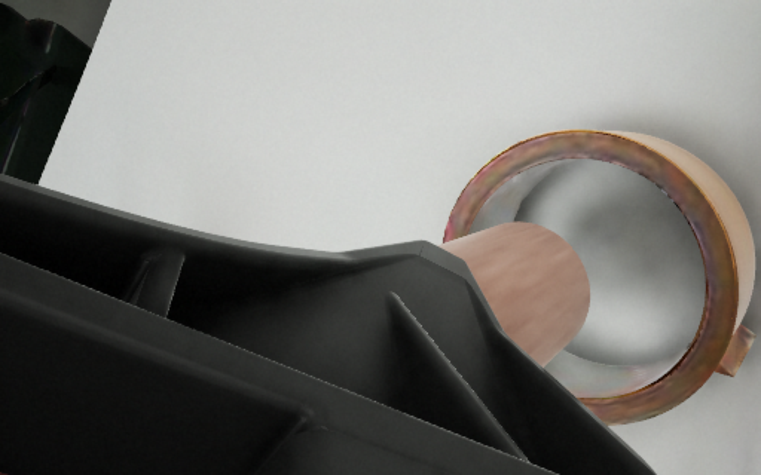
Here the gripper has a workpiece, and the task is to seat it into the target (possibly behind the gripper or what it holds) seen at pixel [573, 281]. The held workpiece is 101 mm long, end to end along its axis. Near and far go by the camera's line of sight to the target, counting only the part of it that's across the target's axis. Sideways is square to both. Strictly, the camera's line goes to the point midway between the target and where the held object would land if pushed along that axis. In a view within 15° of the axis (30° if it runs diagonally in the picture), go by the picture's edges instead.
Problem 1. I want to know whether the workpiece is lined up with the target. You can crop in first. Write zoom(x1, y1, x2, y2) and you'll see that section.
zoom(291, 0, 761, 470)
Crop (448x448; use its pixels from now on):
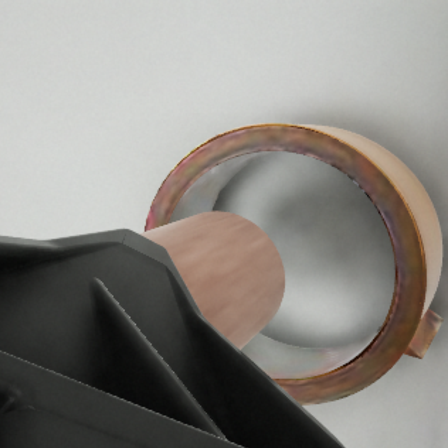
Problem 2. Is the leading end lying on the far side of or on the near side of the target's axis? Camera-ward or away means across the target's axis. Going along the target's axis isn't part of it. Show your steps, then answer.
Leading end at (219, 275), target at (269, 267)
Gap along the axis ≈ 10.3 mm
Pushed straight in, it lands at (230, 269)
Its miss has a component of 33.9 px to the far side
Scale that way ≈ 2.8 px/mm
Offset = 33.9 / 2.8 = 12.1 mm
Answer: Far side
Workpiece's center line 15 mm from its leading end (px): (202, 285)
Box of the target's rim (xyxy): [163, 151, 396, 380]
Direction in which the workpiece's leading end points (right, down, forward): [0.53, -0.14, 0.84]
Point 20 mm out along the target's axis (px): (249, 279)
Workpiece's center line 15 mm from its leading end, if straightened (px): (201, 284)
